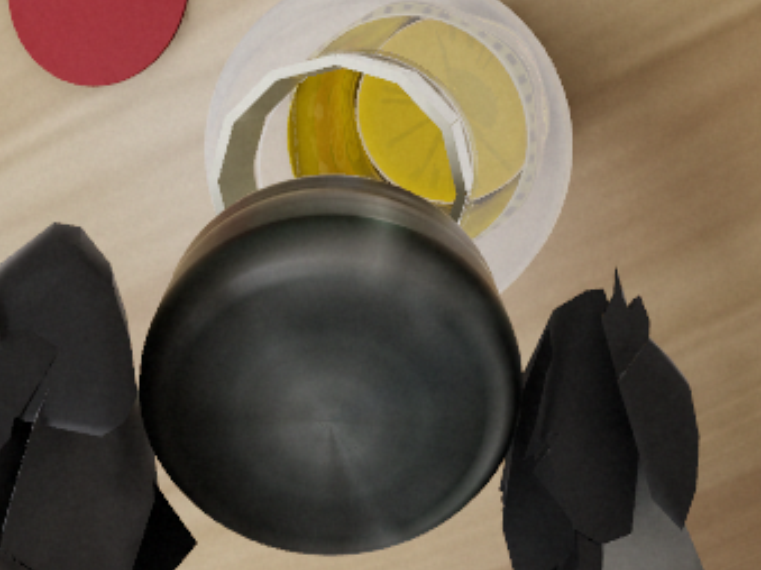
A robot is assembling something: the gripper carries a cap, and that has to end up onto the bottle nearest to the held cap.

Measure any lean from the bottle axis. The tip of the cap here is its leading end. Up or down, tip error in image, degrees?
Up 8°
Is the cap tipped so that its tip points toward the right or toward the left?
Its tip points toward the left.
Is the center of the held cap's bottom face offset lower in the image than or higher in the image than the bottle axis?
Lower
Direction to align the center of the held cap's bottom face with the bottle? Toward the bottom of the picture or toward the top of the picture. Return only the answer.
Up
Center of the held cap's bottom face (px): (332, 336)
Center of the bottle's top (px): (333, 187)
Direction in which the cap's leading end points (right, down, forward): [0.07, -0.22, 0.97]
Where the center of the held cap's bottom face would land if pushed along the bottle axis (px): (353, 306)
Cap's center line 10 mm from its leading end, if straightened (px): (312, 363)
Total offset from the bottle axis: 16.6 mm
